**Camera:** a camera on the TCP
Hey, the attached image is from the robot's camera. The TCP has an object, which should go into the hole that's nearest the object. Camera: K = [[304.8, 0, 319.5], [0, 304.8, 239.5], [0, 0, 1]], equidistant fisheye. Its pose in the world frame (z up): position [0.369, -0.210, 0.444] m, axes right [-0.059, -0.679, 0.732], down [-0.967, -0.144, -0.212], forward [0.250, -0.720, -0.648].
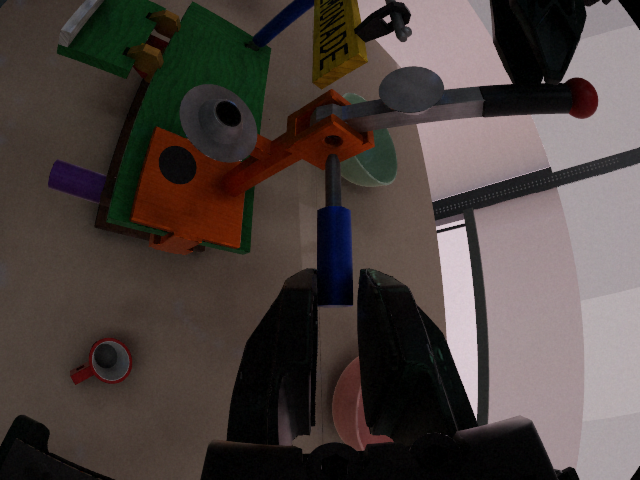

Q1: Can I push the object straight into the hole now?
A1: Not yet. Shift the object 4.7 mm toward the viewer. Then guide it straight in.
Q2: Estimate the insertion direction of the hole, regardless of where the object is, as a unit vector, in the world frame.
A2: [1.00, -0.07, 0.02]
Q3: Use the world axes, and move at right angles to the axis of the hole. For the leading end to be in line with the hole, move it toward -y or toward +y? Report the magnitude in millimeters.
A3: +y, 3.5 mm
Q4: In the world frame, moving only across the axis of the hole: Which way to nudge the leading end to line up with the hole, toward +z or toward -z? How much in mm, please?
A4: +z, 3.2 mm
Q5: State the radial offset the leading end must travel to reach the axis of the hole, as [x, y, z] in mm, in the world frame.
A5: [0.2, 3.5, 3.2]
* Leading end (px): (332, 155)
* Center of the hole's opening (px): (332, 141)
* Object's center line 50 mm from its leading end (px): (334, 282)
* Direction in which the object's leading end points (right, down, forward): [0.00, -0.96, 0.29]
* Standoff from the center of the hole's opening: 3.7 mm
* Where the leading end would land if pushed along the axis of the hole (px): (332, 148)
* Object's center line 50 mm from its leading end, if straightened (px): (334, 282)
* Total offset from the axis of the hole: 4.7 mm
